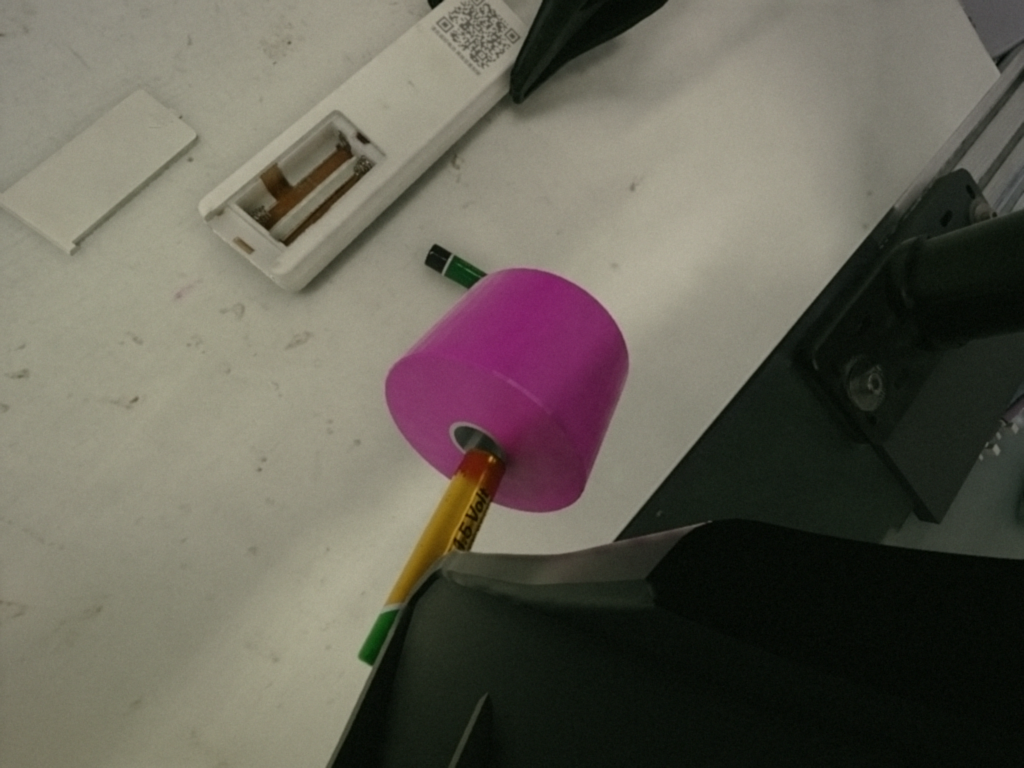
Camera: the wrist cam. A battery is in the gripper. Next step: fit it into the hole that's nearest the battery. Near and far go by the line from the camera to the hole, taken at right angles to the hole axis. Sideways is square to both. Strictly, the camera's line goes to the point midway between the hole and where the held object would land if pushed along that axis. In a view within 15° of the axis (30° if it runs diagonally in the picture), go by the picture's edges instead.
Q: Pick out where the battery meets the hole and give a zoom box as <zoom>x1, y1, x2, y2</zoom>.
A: <zoom>380, 410, 560, 590</zoom>
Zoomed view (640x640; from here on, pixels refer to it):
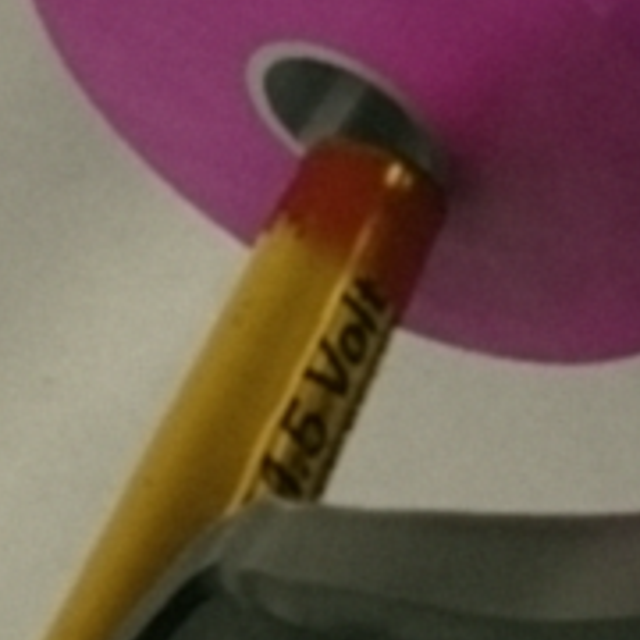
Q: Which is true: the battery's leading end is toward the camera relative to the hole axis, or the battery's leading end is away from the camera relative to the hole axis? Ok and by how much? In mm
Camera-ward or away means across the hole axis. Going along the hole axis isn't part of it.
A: Away, 1.7 mm
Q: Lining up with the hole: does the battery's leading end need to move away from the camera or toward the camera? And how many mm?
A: Toward, 1.7 mm
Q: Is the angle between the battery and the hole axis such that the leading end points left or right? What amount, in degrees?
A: Left, 5 degrees
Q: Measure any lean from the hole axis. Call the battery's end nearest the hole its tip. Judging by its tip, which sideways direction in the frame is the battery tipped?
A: Left
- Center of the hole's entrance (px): (344, 123)
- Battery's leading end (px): (378, 180)
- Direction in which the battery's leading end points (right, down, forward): [0.35, -0.68, 0.64]
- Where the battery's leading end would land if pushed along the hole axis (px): (387, 166)
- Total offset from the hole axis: 4.2 mm
